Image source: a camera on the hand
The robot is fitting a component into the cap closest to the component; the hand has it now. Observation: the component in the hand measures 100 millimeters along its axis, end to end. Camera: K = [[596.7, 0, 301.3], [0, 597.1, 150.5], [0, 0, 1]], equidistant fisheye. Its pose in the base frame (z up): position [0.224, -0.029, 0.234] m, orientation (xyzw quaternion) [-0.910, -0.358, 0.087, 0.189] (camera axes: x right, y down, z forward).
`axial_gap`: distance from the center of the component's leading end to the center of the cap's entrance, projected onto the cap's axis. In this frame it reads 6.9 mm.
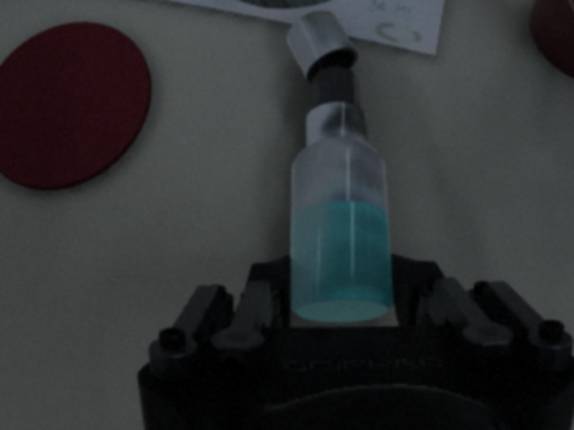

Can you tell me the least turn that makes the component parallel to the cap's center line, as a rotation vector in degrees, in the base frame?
[2, 5, 24]
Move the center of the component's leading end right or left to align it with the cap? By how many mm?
right, 1.9 mm
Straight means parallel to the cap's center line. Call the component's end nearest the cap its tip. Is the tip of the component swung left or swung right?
It's swung right.
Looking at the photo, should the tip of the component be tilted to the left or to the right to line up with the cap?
To the left.
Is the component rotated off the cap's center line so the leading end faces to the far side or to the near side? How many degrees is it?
far side, 13 deg
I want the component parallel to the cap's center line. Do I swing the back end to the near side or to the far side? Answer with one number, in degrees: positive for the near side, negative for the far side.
-13
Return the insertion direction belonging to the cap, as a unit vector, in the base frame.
[-0.93, 0.38, 0.00]
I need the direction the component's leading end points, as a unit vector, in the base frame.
[-0.68, 0.72, -0.10]
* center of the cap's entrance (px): [332, 66]
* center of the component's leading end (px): [335, 80]
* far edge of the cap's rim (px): [337, 76]
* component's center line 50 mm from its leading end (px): [338, 185]
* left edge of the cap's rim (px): [311, 78]
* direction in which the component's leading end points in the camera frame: [0.00, -0.87, 0.49]
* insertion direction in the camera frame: [-0.41, -0.83, 0.38]
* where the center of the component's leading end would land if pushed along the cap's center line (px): [328, 67]
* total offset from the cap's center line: 2.0 mm
